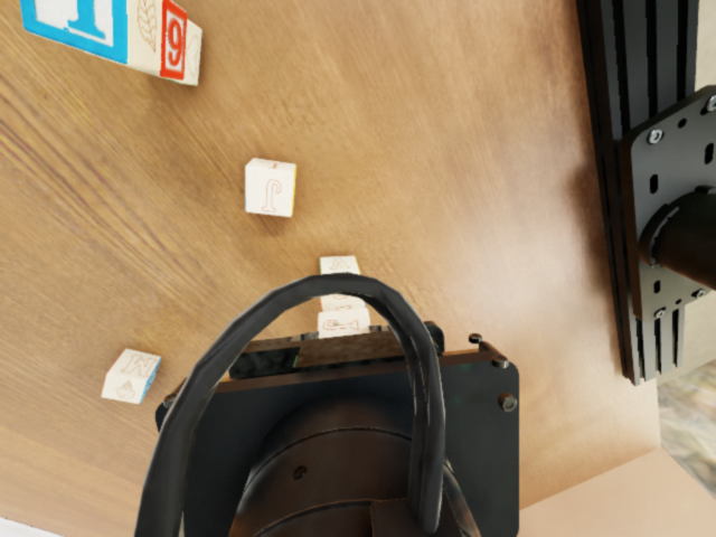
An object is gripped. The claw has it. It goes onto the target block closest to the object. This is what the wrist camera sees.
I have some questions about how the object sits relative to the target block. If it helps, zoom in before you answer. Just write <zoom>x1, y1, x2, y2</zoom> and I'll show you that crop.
<zoom>270, 240, 400, 370</zoom>
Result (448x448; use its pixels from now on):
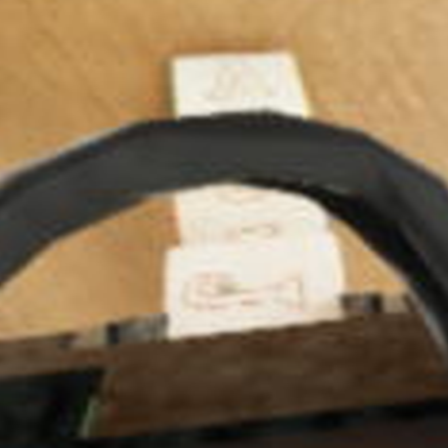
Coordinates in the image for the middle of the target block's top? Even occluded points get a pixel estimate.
(259, 264)
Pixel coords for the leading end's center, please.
(258, 302)
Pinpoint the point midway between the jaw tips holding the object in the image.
(261, 342)
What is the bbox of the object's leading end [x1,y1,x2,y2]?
[165, 227, 343, 371]
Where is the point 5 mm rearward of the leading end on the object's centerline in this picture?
(259, 320)
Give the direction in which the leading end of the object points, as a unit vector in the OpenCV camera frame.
[-0.08, -0.49, 0.87]
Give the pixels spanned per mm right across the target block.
4.9
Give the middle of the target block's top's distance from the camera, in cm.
21.3 cm
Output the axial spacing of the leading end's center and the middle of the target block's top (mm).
19.0 mm
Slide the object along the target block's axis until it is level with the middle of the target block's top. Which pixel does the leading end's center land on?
(248, 240)
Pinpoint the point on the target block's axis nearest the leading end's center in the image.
(270, 327)
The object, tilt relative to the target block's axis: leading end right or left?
right
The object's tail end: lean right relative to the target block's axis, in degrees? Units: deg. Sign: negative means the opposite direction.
-4
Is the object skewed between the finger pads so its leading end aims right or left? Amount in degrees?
0 degrees
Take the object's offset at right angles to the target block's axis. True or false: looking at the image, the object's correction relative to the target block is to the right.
True
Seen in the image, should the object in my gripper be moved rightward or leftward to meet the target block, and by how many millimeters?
Rightward, 1.4 mm
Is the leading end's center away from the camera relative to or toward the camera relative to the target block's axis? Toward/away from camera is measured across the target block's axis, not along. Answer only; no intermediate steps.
toward
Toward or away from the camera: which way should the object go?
Away from the camera
